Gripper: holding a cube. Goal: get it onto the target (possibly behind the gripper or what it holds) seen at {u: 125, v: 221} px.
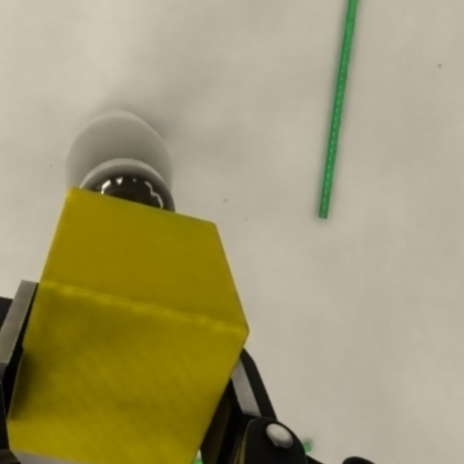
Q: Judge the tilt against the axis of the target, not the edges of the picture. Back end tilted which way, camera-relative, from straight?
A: Away from the camera.

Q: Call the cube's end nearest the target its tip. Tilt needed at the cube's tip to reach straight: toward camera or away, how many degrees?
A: Away, 13°

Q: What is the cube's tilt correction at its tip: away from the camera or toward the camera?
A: The tip needs 13° away from the camera.

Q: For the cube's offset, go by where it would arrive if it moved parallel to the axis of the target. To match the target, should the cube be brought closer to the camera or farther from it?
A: Closer

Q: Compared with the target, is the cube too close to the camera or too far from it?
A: Too far

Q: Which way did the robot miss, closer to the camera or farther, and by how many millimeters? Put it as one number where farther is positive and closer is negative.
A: +6.7 mm

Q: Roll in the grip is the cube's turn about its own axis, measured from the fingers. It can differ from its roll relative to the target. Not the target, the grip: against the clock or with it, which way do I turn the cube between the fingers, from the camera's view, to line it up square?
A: against

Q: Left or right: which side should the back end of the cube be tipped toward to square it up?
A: Right

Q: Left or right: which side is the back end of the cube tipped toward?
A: Left

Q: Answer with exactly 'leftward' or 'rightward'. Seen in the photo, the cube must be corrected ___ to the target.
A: rightward

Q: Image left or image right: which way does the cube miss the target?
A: Image left

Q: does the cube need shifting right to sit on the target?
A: yes
